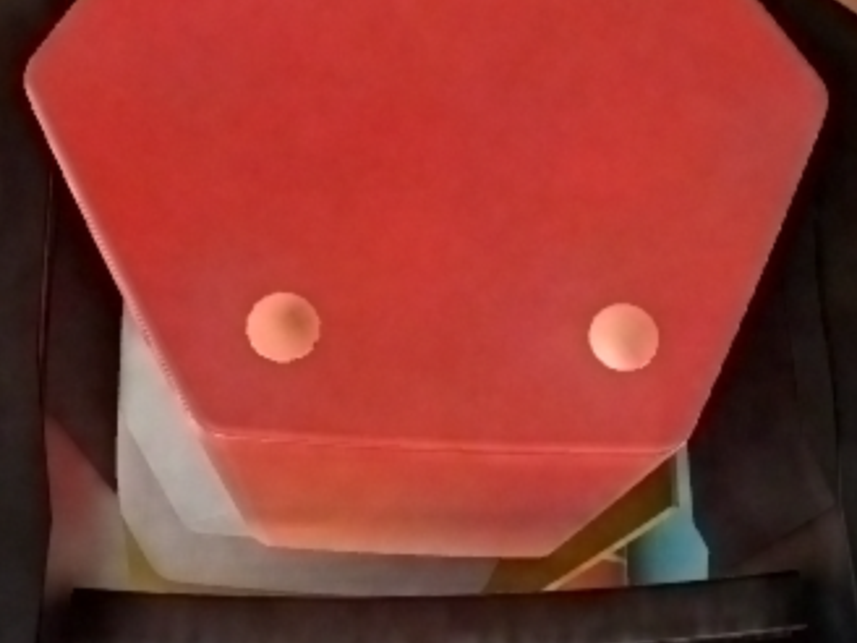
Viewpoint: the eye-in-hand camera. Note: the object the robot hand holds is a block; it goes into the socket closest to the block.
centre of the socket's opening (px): (308, 324)
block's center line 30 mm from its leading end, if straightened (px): (332, 281)
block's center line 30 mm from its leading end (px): (424, 164)

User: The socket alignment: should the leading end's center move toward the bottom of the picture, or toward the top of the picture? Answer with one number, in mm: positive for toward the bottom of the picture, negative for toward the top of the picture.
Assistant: 0

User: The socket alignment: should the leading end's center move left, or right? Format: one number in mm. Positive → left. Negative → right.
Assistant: 9

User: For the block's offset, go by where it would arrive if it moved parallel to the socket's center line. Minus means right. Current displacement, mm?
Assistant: -9 mm

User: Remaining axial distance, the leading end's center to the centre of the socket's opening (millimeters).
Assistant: Hard to tell when looking along the axis: probably 5 to 17 mm. A side view would help.

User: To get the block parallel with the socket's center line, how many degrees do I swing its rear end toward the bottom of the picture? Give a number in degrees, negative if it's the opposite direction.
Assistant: 13

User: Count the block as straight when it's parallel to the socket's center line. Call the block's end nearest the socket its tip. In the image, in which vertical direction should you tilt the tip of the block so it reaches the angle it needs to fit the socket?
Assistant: Up
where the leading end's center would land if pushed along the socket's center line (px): (414, 329)
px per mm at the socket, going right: 11.5
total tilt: 16°
